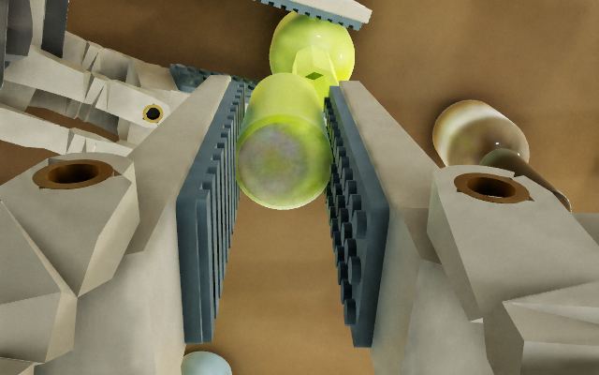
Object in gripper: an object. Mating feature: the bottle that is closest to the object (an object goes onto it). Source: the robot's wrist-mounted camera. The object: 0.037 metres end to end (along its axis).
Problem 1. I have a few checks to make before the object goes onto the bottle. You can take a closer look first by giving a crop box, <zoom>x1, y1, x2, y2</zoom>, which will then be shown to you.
<zoom>180, 30, 350, 200</zoom>
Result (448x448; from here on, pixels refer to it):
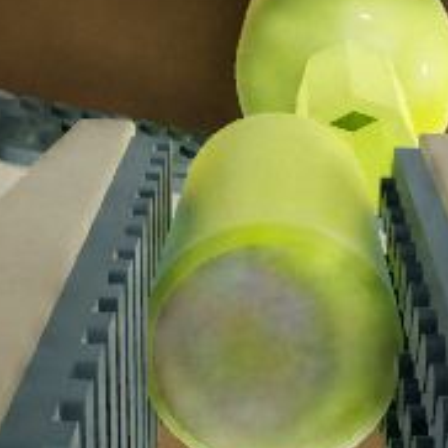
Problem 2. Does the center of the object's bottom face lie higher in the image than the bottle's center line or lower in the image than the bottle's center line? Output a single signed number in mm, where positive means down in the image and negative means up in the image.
-0.3
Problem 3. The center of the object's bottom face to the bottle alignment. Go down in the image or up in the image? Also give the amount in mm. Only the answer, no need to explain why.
down, 0.3 mm
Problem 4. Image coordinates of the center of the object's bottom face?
(276, 204)
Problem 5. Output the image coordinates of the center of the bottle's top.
(356, 159)
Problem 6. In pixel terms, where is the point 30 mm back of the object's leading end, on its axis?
(272, 322)
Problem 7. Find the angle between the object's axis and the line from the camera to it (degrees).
15°
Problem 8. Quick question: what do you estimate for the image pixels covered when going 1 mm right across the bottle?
9.9
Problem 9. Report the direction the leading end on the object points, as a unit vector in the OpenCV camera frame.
[-0.02, -0.42, 0.91]
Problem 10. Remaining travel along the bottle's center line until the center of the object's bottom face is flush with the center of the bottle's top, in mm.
Can't tell exactly from nearly end-on: about 15 to 29 mm. A look from the side would settle it.
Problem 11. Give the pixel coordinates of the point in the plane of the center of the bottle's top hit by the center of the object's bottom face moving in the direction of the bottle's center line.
(280, 157)
